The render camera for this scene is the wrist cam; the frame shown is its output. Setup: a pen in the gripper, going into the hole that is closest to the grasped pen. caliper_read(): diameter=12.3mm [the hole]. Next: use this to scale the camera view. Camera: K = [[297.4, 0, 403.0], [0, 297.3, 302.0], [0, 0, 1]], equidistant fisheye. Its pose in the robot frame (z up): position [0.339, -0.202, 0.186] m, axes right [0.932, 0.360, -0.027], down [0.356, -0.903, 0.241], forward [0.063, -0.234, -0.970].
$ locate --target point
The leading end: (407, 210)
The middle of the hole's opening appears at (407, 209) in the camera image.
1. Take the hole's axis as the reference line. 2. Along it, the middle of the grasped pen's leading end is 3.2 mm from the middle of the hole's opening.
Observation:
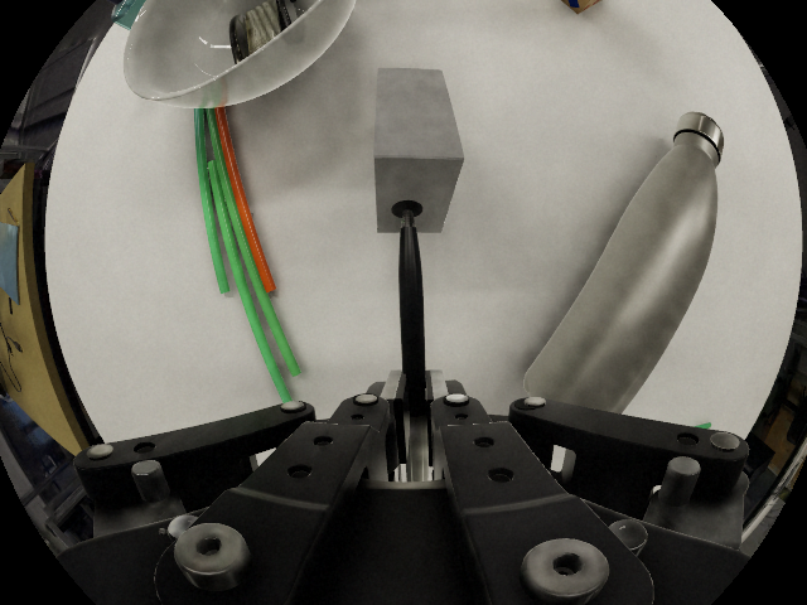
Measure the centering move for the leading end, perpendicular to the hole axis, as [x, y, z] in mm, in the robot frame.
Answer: [0.7, -2.0, -3.4]
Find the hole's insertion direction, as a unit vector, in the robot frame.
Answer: [-0.35, 0.77, -0.53]
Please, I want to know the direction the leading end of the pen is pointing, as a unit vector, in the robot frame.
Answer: [-0.40, 0.90, -0.18]
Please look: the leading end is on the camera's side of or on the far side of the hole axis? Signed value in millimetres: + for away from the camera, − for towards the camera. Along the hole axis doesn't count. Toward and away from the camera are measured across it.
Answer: -4.0
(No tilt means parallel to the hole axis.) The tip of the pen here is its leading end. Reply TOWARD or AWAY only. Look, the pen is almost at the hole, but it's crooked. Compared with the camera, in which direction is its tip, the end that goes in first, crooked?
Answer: TOWARD
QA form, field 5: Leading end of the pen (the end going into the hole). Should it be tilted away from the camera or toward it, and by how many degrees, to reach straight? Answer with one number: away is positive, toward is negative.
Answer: 21.3°
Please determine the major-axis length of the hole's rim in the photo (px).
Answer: 32 px
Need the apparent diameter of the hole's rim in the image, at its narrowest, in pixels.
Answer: 18 px
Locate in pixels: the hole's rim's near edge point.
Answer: (406, 200)
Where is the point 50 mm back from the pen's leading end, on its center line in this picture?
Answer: (413, 345)
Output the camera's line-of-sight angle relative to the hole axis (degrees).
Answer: 54.4 deg
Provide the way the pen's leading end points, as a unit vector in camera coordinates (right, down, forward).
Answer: [-0.04, -1.00, -0.06]
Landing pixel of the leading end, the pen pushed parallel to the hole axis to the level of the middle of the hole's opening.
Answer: (407, 203)
